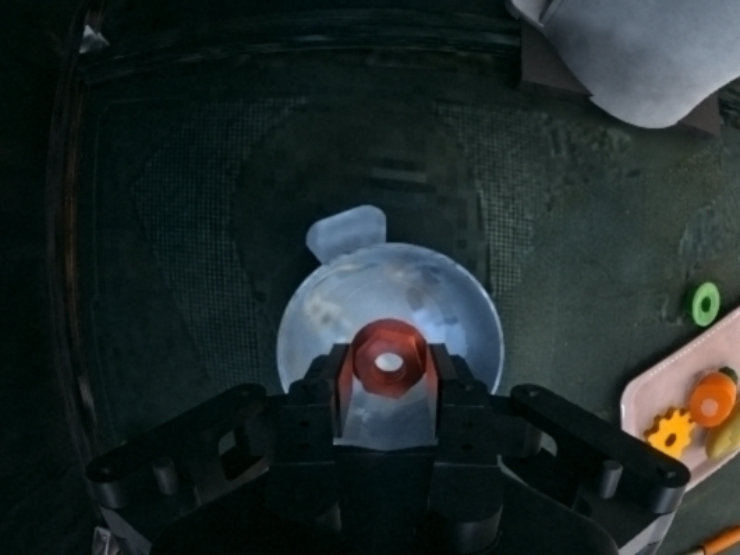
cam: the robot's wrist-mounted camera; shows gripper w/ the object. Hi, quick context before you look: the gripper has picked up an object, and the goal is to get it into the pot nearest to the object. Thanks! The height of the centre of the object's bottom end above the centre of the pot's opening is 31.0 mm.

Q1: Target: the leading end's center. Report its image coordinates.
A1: x=389, y=356
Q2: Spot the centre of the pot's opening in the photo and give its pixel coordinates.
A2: x=390, y=360
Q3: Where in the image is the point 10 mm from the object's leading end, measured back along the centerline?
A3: x=388, y=366
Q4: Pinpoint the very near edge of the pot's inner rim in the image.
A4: x=384, y=247
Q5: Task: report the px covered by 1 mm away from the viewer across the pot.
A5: 1.9
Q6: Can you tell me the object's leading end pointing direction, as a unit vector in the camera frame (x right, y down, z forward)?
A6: [0.03, -0.18, 0.98]
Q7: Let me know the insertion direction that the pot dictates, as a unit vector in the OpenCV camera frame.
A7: [0.01, -0.11, 0.99]
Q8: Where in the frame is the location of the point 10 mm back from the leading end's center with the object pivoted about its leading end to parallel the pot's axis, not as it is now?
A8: x=389, y=364
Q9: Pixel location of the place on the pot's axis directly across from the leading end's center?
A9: x=392, y=383
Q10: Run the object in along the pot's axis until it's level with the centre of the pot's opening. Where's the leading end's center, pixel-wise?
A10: x=388, y=337
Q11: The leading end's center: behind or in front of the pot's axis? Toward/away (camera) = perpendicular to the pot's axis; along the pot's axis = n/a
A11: in front
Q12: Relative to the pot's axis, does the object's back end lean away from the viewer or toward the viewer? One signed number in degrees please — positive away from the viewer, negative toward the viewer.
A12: 4
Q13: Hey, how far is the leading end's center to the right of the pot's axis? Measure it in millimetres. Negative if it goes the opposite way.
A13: -1
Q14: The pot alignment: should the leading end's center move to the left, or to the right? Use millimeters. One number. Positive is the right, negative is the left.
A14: 1
